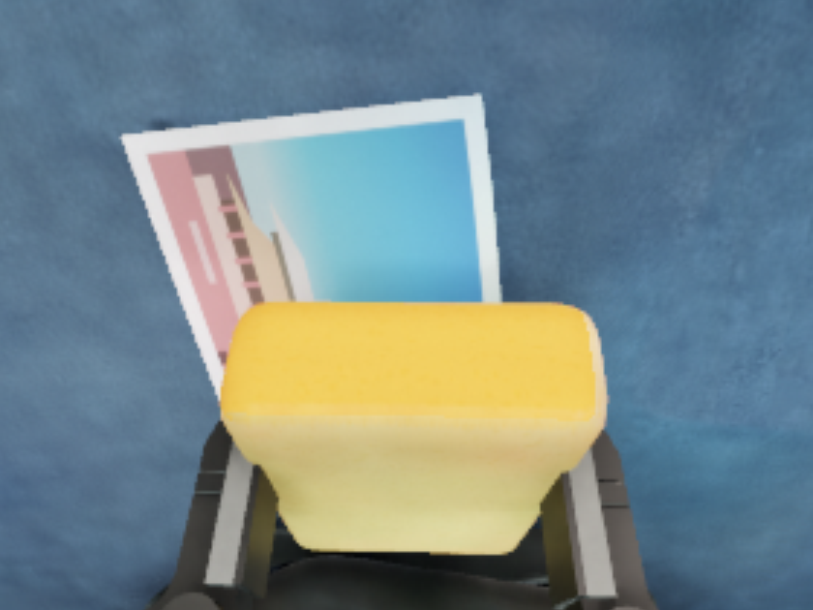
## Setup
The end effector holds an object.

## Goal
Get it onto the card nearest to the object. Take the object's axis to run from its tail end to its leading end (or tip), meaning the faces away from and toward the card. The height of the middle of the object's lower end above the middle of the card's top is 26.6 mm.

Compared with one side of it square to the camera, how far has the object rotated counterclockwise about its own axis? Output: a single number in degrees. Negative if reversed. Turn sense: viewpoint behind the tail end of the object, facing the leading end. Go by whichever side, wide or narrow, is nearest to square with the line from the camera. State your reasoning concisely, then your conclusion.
Across its leading end, its midline runs from [287, 400] to [531, 405]
Square to the camera, that would run from [288, 400] to [531, 404]
So it's rolled about 1° clockwise
Final answer: -1
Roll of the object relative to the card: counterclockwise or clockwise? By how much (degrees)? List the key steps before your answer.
Across its leading end, its midline runs from [287, 400] to [531, 405]
Matched to the card, that would run from [291, 406] to [533, 398]
So it's rolled about 7° clockwise
Final answer: Clockwise, 7°
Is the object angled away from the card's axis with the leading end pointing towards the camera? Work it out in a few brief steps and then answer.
If it were straight, the object would be seen about 46° from end-on
It's seen about 67° from end-on
Its tail end leans 67 - 46 = 21° away from the camera, so its leading end points towards the camera
Final answer: Yes
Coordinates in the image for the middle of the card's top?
[346, 334]
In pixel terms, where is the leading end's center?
[409, 402]
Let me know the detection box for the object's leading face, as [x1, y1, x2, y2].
[249, 292, 580, 467]
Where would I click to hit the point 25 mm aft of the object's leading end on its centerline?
[408, 501]
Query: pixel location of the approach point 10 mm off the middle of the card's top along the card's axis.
[343, 356]
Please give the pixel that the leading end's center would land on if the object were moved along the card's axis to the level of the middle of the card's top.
[410, 338]
